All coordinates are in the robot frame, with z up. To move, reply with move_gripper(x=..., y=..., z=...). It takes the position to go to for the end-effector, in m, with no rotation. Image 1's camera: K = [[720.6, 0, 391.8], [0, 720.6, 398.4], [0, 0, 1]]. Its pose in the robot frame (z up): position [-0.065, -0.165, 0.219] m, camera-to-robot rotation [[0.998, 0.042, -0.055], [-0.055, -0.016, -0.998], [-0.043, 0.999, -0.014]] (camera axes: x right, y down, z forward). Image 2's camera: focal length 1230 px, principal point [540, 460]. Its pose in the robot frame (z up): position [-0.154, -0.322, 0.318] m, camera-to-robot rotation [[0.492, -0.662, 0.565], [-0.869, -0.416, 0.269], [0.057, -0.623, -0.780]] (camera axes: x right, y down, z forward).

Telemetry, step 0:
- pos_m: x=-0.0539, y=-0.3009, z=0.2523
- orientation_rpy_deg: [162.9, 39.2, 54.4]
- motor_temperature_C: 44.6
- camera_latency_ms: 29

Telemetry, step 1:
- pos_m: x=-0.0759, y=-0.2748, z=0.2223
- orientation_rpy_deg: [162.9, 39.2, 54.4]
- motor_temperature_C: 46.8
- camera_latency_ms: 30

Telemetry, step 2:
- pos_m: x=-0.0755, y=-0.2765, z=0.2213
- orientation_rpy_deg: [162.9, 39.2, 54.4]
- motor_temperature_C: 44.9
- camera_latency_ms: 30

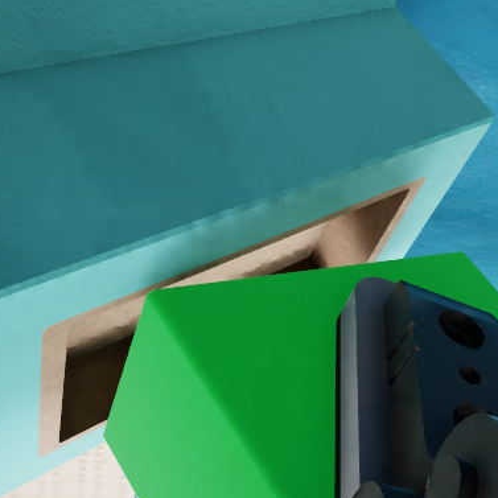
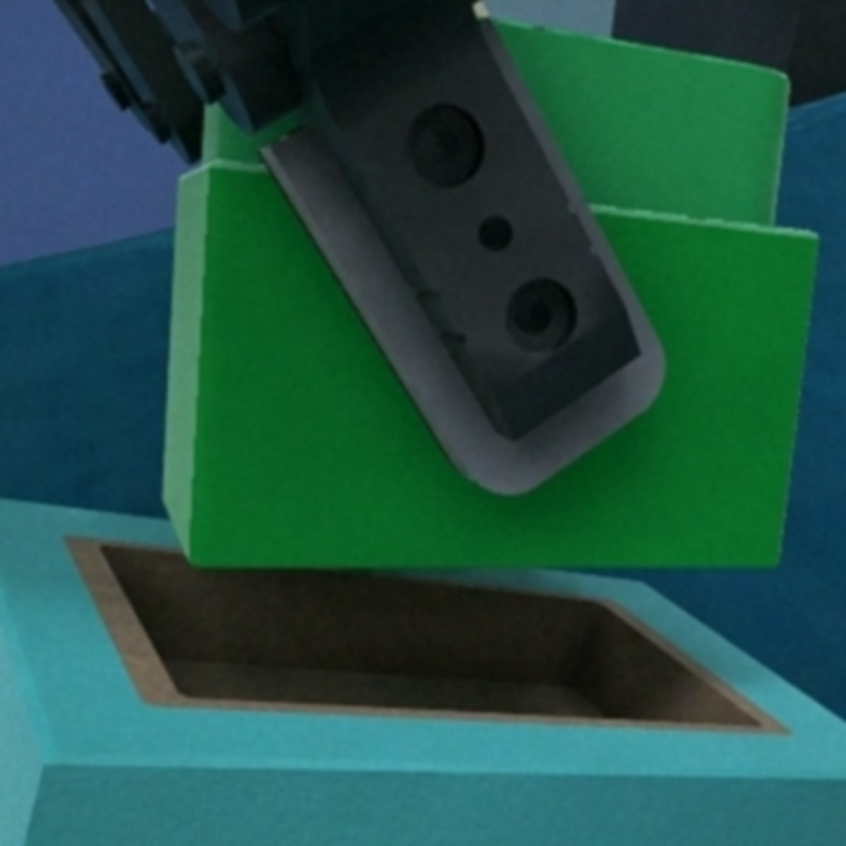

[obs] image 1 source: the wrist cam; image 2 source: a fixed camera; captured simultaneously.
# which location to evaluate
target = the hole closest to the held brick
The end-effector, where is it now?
x=-0.0755, y=-0.2765, z=0.2213

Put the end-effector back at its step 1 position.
move_gripper(x=-0.0759, y=-0.2748, z=0.2223)

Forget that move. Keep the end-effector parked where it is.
move_gripper(x=-0.0755, y=-0.2765, z=0.2213)

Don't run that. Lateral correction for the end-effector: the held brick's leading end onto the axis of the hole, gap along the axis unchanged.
move_gripper(x=-0.0789, y=-0.2789, z=0.2247)
